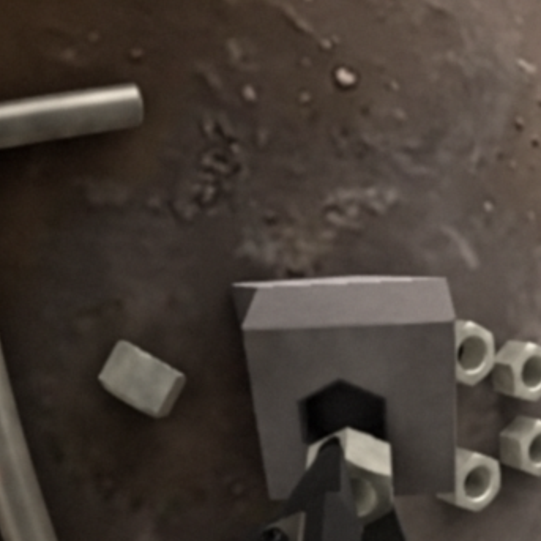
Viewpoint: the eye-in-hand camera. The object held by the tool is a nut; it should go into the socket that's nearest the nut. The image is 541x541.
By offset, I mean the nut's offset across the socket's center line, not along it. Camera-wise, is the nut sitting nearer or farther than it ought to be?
farther
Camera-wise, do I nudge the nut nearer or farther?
nearer
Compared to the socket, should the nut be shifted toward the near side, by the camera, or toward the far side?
Toward the near side, 8.0 mm.
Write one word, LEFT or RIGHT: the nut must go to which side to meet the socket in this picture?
LEFT
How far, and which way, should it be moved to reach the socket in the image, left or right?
2.6 mm left
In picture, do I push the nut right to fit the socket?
No
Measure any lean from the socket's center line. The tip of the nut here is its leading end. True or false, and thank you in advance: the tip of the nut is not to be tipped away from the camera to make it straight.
False
